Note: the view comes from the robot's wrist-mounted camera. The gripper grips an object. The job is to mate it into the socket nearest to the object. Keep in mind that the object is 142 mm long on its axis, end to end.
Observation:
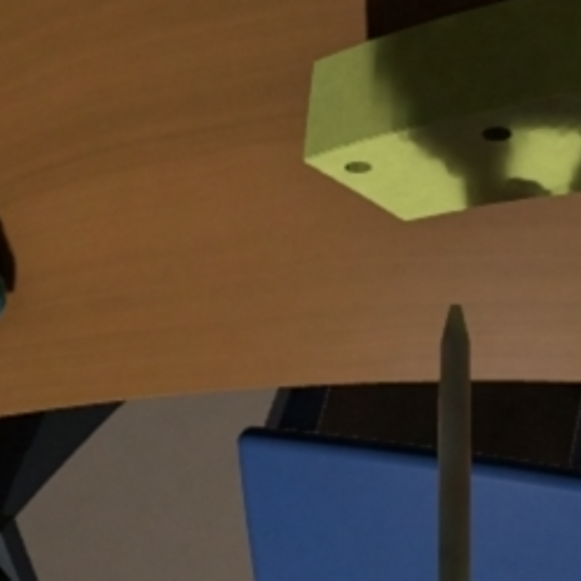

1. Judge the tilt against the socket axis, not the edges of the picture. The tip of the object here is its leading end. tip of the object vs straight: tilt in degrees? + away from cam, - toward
+13.9°
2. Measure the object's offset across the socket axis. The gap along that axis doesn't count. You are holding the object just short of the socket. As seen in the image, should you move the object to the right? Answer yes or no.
Yes
